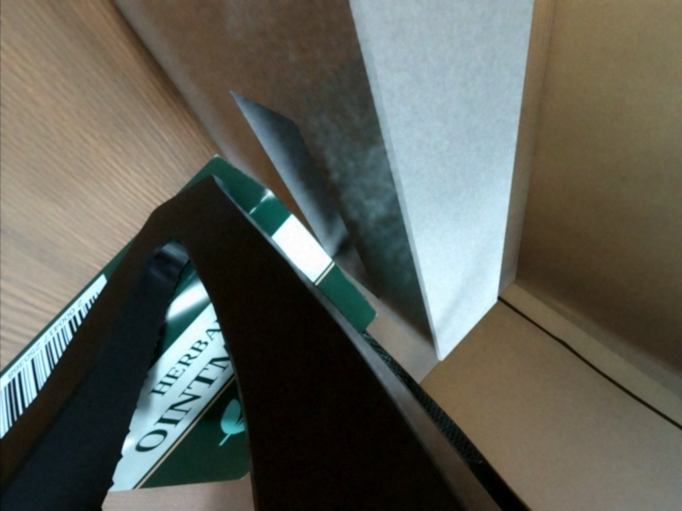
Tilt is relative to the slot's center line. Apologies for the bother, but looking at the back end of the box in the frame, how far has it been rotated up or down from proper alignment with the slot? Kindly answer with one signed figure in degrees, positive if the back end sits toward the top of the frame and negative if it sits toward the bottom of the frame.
-7.0°
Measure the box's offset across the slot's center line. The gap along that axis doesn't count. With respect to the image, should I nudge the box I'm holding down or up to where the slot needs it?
up
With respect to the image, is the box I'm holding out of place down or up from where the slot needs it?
down
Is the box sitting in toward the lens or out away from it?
in
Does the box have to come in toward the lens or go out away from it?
out
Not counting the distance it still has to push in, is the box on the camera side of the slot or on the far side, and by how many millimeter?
On the camera side, 3 mm.
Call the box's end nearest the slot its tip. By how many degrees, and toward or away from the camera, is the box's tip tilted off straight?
3.0 degrees, toward the camera.
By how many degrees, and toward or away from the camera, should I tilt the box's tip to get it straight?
3.0 degrees, away from the camera.
